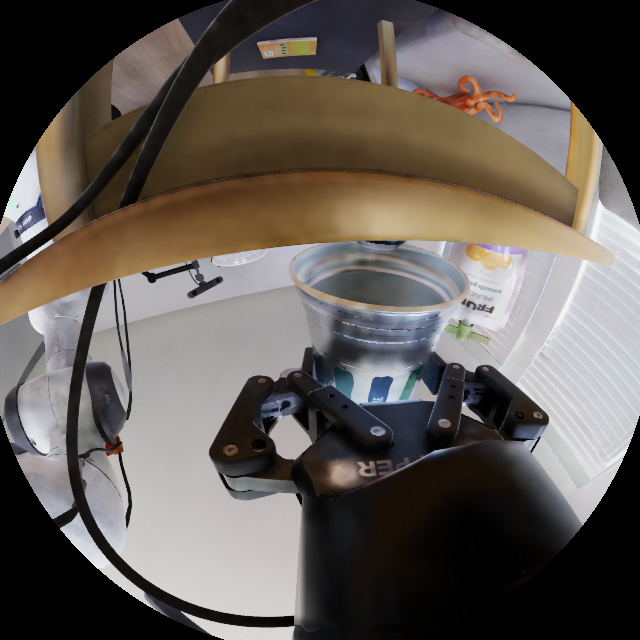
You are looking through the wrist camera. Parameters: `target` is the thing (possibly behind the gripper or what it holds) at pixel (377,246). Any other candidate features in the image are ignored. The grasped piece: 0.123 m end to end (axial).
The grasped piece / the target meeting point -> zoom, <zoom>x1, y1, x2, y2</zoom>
<zoom>230, 160, 490, 420</zoom>
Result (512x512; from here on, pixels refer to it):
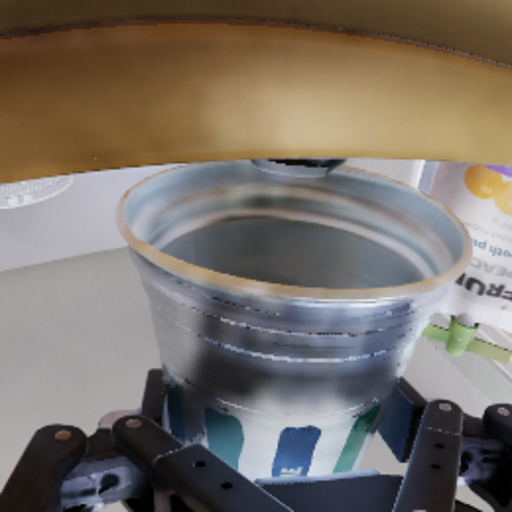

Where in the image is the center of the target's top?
x=289, y=170

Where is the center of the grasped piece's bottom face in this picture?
x=296, y=199

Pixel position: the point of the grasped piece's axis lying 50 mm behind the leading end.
x=280, y=347

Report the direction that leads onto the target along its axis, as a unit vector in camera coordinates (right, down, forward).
[-0.01, -0.80, -0.60]

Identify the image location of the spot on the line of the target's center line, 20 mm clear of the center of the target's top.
x=282, y=237

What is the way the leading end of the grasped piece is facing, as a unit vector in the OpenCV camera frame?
[-0.03, -0.83, -0.56]

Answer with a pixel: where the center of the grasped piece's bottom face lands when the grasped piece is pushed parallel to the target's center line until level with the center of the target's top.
x=299, y=174

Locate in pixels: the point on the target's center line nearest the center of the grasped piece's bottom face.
x=287, y=195

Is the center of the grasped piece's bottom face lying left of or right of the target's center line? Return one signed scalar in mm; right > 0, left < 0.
3

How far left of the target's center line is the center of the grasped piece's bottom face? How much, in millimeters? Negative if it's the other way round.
-3

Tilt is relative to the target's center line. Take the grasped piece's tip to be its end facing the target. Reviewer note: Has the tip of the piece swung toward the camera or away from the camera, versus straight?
The tip has swung 2° away from the camera.

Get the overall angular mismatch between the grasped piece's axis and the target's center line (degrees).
3°
